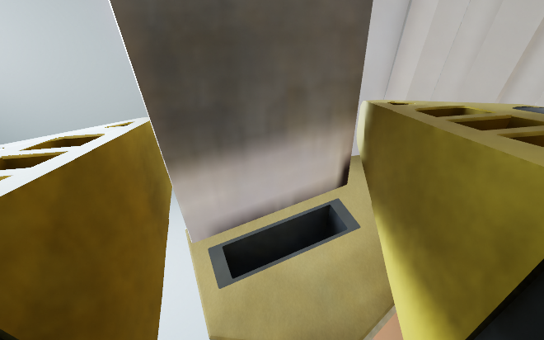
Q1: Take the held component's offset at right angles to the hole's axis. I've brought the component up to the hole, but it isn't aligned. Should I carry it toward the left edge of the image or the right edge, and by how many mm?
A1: The right edge, 6.1 mm
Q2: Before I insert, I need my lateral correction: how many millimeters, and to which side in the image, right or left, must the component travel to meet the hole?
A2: 6.1 mm, right
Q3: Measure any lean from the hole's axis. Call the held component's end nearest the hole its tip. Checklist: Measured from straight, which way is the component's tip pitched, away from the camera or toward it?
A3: The tip is pitched 6° toward the camera.
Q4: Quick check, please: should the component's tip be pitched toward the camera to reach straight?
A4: No
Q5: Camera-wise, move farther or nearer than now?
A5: Farther
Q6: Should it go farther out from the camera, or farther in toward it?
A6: Farther out from the camera, 7.1 mm.
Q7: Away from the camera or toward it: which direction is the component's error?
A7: Toward the camera.
